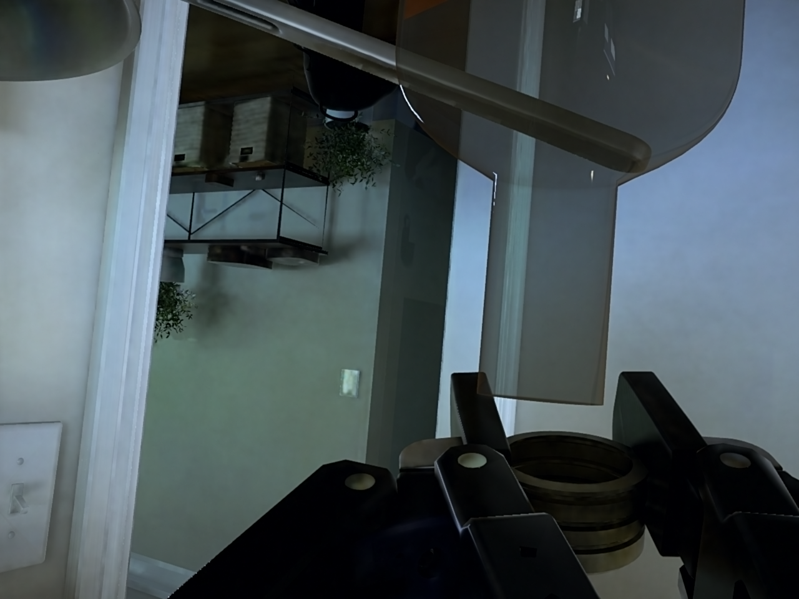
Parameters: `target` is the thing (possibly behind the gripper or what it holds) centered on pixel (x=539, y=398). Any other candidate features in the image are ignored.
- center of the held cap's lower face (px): [567, 457]
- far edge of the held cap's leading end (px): [566, 430]
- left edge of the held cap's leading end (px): [488, 450]
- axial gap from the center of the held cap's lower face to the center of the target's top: 10.9 mm
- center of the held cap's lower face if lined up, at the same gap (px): [535, 453]
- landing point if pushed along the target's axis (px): [570, 401]

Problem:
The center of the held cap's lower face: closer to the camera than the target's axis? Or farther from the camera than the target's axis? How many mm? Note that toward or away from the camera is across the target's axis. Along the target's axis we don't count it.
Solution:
Hard to tell from this view: somewhere between 12.0 mm closer and 6.0 mm farther. A closer look or another angle would help.

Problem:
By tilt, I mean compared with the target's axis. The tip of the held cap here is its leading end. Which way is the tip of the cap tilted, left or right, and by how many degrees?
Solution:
Left, 1.5 degrees

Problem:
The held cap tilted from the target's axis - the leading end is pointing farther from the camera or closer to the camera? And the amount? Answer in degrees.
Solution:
closer, 15.2°

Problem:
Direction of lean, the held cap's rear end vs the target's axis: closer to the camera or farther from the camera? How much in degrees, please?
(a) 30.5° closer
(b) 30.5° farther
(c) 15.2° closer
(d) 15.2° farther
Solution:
d
